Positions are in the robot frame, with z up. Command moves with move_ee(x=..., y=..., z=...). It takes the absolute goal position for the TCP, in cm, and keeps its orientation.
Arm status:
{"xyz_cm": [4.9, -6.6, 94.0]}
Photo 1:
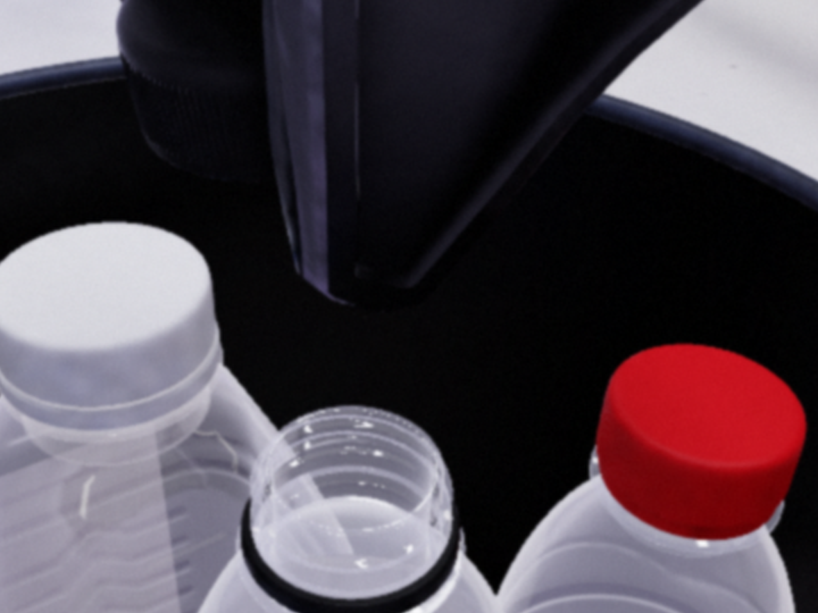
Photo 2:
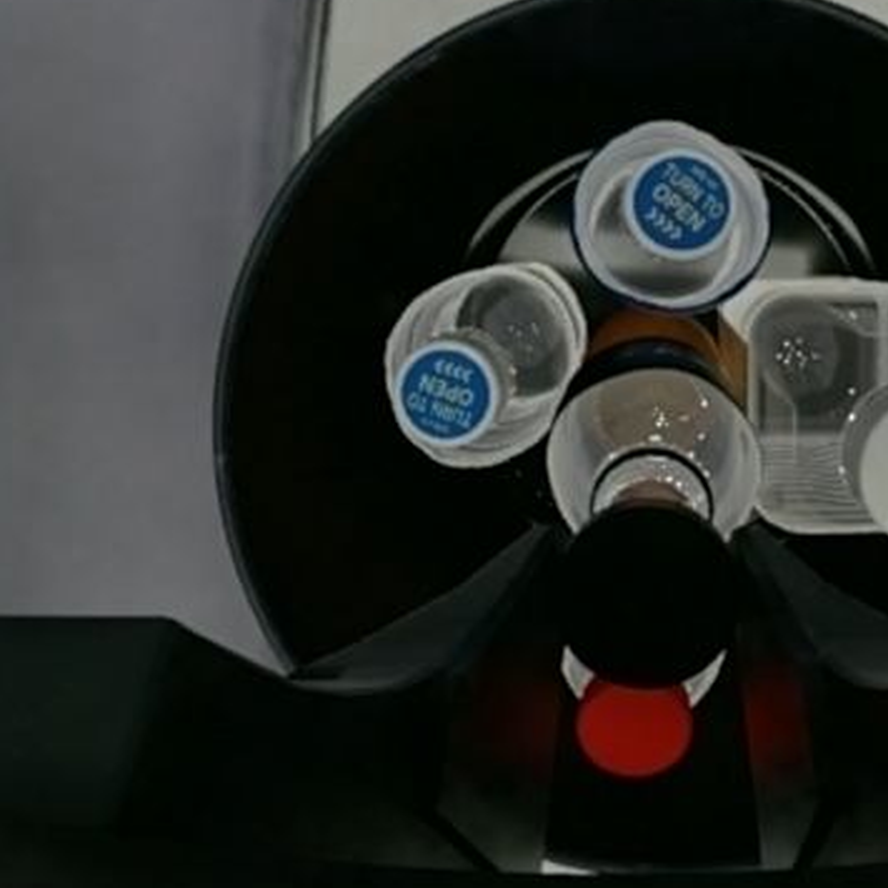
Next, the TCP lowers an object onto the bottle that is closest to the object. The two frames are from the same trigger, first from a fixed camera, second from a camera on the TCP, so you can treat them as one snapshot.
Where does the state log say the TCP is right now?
[4.9, -6.6, 94.0]
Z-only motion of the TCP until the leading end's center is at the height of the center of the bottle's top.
move_ee(x=4.9, y=-6.6, z=88.5)
